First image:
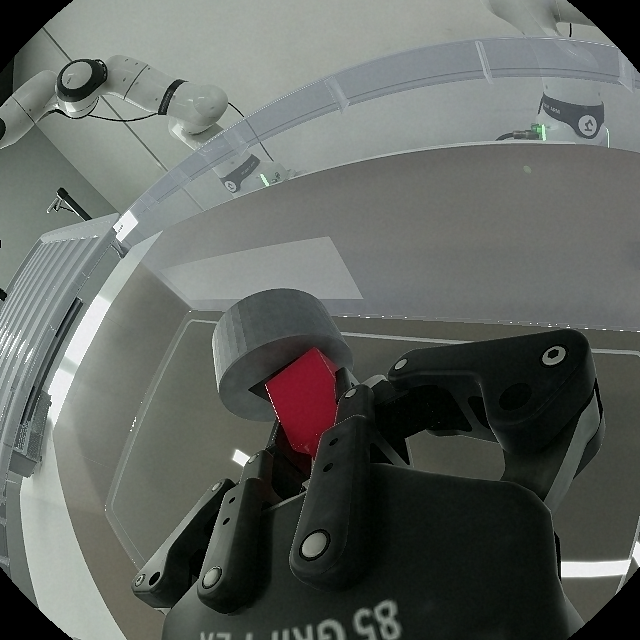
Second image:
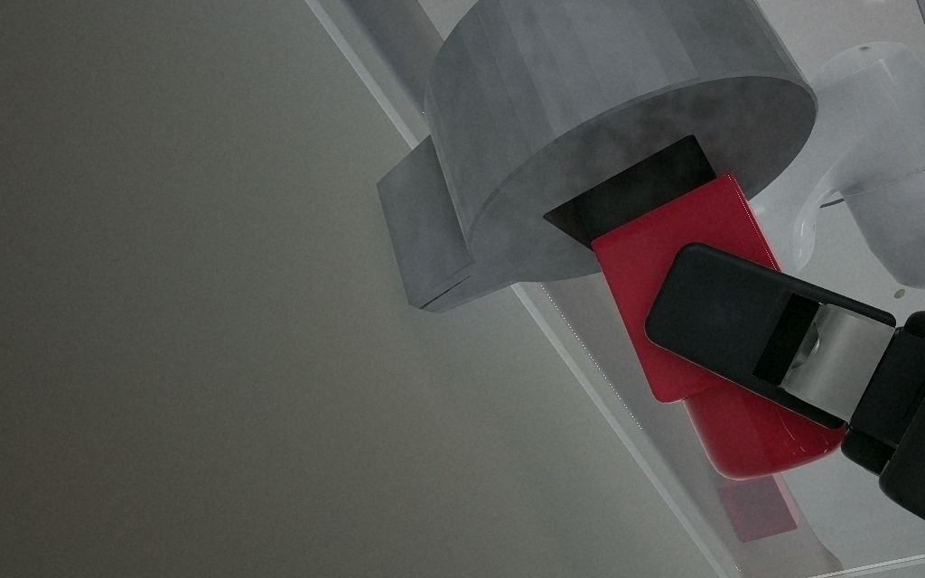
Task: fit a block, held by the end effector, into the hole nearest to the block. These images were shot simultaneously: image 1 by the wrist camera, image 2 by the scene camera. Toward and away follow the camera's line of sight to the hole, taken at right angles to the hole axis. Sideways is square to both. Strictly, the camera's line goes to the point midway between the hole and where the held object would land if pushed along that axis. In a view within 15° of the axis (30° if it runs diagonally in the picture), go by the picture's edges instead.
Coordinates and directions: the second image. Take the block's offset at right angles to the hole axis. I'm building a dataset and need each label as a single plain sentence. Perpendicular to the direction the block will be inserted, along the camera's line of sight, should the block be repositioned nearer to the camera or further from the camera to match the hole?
It should be repositioned nearer to the camera.
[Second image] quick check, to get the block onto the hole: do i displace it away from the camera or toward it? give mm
toward the camera, 11.2 mm
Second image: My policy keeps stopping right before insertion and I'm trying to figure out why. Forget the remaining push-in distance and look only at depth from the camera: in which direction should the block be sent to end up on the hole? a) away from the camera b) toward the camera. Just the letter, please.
b
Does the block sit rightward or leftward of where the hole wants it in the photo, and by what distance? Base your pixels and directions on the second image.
Rightward, 5.3 mm
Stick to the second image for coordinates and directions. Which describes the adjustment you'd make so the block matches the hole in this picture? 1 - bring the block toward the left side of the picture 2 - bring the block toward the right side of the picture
1
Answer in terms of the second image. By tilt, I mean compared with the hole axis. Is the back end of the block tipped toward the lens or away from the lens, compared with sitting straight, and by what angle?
Away from the lens, 4°
